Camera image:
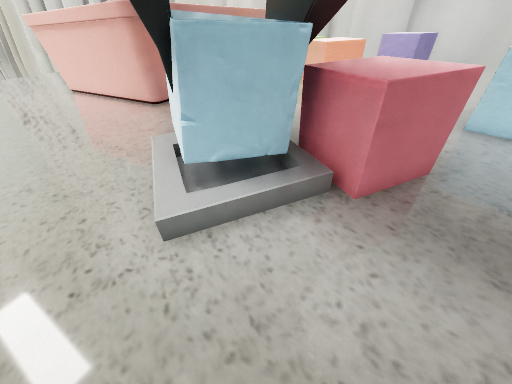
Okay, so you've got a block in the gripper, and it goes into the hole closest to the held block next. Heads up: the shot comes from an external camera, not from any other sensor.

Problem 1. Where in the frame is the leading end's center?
(225, 136)

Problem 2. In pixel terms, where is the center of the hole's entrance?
(230, 153)

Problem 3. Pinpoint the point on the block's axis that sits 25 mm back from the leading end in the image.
(225, 96)

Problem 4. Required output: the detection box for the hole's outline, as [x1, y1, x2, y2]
[172, 128, 301, 195]

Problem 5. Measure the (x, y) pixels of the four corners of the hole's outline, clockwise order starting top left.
(172, 144), (258, 128), (301, 165), (184, 195)

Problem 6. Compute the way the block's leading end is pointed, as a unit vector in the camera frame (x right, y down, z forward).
[-0.09, 0.78, 0.62]

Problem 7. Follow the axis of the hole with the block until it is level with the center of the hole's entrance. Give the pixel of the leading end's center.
(226, 147)

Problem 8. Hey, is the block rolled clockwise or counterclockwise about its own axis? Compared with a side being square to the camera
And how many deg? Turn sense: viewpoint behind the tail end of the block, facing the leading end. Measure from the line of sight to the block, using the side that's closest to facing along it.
15.0° counterclockwise

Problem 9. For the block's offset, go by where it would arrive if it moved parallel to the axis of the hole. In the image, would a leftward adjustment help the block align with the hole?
No

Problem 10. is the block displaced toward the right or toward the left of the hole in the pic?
toward the left

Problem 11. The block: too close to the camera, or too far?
Too far

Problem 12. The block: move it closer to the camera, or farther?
Closer

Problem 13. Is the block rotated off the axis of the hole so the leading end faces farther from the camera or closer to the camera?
Farther

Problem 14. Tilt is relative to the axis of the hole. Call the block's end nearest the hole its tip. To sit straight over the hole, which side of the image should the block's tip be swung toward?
Right

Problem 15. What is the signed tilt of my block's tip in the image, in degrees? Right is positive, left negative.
-6.9°

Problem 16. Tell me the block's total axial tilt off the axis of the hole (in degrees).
7.4
